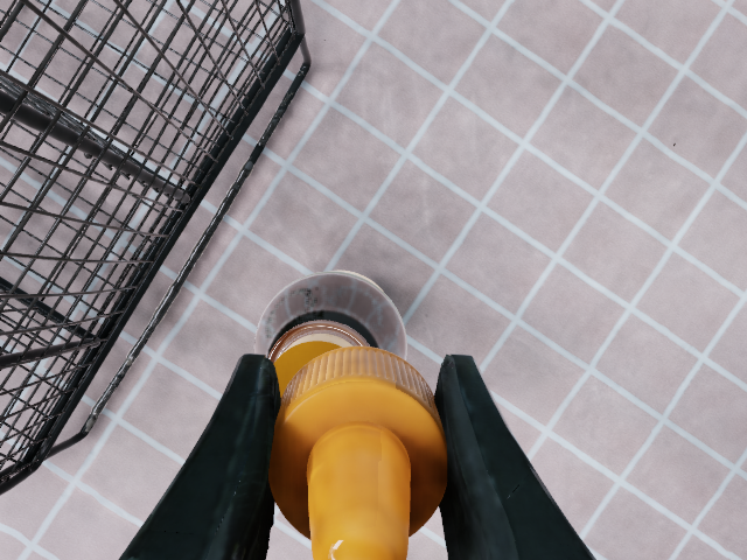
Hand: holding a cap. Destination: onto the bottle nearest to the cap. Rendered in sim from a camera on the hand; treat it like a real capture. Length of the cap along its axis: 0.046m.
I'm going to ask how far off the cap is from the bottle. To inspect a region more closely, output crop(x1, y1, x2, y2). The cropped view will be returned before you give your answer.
crop(220, 240, 540, 560)
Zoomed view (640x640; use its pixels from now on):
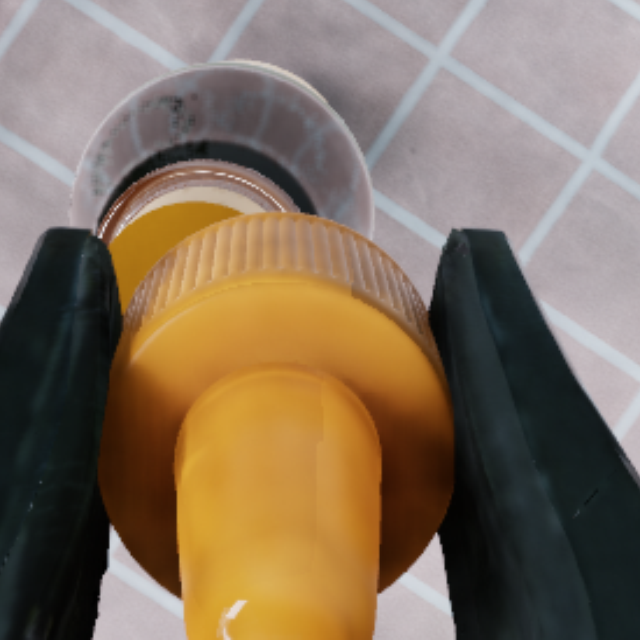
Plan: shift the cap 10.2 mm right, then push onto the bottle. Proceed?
Not yet. That move goes the wrong way. Tilt the cap's rear end 4° toward the top of the picture, pivoting on its leading end. Move the cap 10.2 mm left. Then push it straight on.
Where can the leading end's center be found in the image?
[276, 368]
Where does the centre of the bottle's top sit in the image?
[193, 305]
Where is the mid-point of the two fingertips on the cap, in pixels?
[276, 291]
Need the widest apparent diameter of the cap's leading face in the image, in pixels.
323 px
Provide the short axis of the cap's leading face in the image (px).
311 px
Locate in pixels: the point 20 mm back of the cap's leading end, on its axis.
[276, 460]
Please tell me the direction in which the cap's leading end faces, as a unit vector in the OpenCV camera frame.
[-0.03, -0.11, 0.99]
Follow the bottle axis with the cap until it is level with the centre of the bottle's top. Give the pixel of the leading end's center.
[277, 306]
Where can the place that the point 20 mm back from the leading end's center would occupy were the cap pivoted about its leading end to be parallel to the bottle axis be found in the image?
[275, 441]
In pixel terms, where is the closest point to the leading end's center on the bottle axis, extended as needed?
[173, 368]
